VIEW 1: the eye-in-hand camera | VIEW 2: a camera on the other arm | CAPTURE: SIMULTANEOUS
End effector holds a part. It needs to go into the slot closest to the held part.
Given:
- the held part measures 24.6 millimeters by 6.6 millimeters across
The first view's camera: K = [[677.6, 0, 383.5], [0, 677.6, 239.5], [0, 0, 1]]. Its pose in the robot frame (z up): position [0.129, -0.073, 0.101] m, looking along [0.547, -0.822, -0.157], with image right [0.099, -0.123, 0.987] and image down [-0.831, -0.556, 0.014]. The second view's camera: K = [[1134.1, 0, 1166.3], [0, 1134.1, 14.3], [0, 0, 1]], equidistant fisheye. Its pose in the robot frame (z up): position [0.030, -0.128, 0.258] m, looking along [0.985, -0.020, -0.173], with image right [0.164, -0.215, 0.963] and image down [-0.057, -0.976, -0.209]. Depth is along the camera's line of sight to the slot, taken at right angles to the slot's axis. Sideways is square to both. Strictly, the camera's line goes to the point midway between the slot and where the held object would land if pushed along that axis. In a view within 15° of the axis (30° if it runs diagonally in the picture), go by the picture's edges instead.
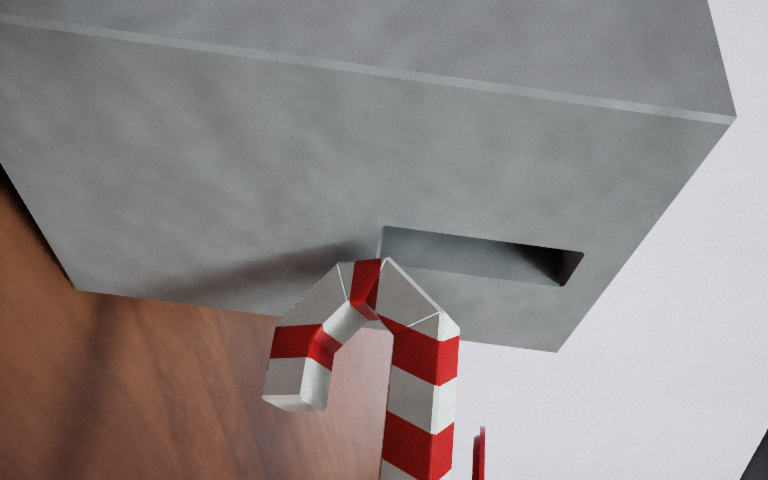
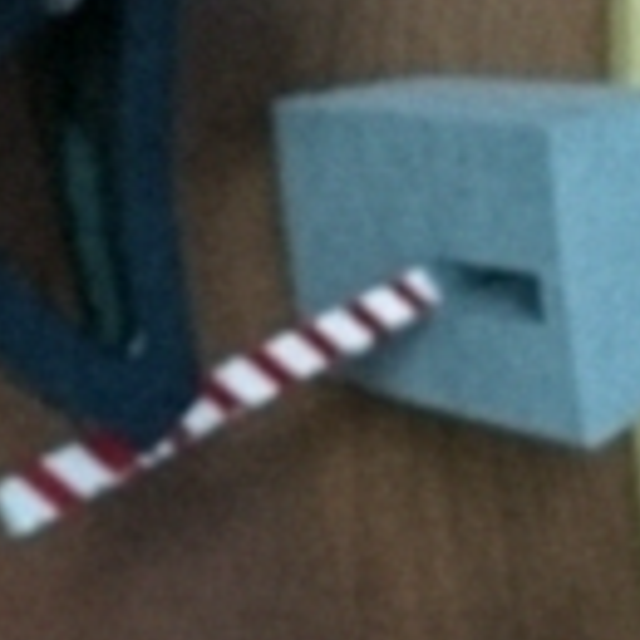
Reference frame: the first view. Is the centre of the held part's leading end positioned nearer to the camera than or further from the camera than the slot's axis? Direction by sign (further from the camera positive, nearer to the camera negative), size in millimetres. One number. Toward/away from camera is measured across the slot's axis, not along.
0.0

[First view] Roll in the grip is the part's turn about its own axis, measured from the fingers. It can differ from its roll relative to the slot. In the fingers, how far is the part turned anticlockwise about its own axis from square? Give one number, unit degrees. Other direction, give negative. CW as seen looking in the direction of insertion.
28

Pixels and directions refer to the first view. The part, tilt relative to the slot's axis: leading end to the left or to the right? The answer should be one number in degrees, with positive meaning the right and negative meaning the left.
0

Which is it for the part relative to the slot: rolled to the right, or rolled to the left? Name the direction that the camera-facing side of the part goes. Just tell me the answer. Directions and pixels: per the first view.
left

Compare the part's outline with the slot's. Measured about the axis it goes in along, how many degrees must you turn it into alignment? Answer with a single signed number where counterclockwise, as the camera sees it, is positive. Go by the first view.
-29 degrees

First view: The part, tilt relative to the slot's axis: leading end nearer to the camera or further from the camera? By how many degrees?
nearer, 6 deg

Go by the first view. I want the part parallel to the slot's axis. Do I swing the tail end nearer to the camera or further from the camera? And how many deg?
nearer, 6 deg

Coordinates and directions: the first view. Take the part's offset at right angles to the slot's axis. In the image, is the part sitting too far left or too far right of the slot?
Left

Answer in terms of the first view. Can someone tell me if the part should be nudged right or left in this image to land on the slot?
It should be nudged right.
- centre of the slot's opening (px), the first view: (476, 257)
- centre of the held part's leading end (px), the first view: (372, 268)
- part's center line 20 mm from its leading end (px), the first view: (353, 412)
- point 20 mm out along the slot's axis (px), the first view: (472, 394)
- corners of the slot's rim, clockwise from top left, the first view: (381, 224), (586, 252), (563, 287), (375, 262)
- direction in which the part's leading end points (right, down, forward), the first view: [0.11, -0.88, 0.46]
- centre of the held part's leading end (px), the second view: (426, 292)
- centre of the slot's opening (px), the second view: (487, 290)
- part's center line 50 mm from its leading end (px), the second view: (228, 396)
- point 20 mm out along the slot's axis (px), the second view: (412, 320)
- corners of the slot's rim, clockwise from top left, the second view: (434, 256), (539, 274), (545, 326), (440, 305)
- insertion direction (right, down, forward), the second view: [0.16, -0.06, 0.98]
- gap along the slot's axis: 3.1 mm
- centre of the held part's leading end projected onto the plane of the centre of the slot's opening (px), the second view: (437, 288)
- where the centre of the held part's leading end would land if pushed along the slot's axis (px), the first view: (374, 249)

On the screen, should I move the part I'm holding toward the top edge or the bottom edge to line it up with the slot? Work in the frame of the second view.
bottom

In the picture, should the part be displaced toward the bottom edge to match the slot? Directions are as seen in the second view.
Yes
